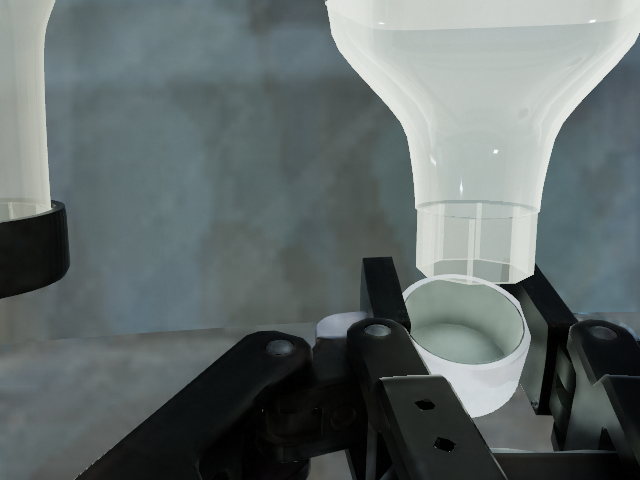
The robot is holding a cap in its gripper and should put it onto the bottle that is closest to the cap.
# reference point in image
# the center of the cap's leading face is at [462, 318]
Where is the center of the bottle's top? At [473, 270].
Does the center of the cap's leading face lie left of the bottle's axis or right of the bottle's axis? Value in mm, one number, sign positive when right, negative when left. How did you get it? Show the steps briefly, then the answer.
Leading end at [462, 318], bottle at [473, 270]
Gap along the axis ≈ 11.3 mm
Pushed straight on, it lands at [464, 269]
Its miss has a component of 8.7 px left
Scale that way ≈ 4.67 px/mm
Offset = 8.7 / 4.67 = 1.9 mm
Answer: -1.9
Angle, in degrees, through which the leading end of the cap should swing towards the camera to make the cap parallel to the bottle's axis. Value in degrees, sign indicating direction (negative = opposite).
-26
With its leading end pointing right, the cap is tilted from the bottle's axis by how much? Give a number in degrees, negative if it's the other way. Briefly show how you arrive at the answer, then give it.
Leading end at [462, 318]
10 mm back along its center line: [456, 349]
If it were straight, that would be at [460, 360]
The difference has a component of 4.9 px left
At about 4.46 px/mm, that's 4.9 / 4.46 = 1.1 mm
Its rear end leans asin(1.1 / 10) = 6° that way, so its leading end points right
Answer: 6
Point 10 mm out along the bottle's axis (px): [471, 314]
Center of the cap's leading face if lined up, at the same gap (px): [471, 319]
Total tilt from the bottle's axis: 27°
